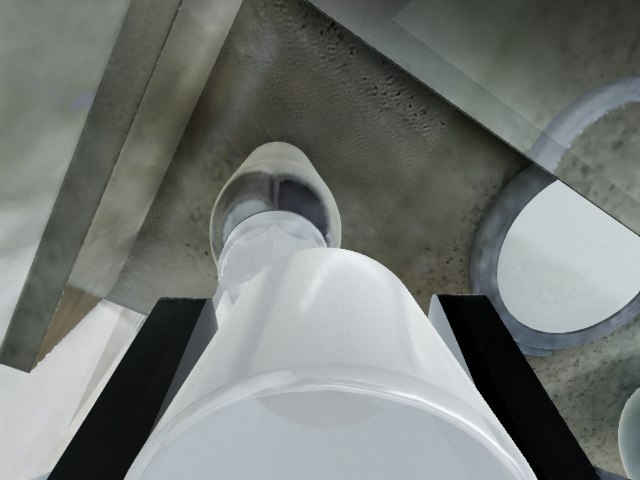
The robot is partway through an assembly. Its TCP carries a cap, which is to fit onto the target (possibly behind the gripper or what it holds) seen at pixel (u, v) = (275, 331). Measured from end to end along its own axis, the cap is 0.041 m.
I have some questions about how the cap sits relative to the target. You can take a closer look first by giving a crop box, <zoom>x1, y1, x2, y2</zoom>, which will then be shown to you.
<zoom>140, 110, 510, 480</zoom>
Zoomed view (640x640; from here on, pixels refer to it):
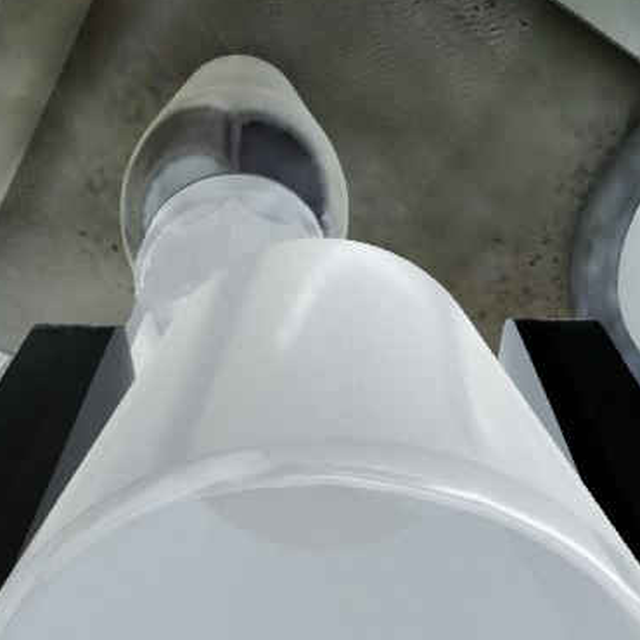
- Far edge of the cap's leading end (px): [328, 558]
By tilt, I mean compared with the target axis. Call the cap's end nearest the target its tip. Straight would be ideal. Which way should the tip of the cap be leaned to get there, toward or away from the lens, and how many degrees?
Toward the lens, 10°
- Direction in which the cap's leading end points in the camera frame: [0.01, -0.15, 0.99]
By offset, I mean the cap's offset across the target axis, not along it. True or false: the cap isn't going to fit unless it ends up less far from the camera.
False
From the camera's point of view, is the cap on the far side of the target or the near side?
The near side
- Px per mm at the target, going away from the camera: 7.2
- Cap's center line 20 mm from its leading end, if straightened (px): [351, 560]
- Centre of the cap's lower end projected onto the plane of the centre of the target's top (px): [311, 357]
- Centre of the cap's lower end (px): [320, 404]
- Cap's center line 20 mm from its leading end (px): [321, 521]
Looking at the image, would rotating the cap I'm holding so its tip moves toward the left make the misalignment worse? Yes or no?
No
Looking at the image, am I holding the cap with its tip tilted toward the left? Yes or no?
No
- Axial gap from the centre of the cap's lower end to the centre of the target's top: 10 mm
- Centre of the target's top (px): [233, 382]
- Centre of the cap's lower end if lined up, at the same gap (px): [232, 433]
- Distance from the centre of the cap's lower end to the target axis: 10 mm
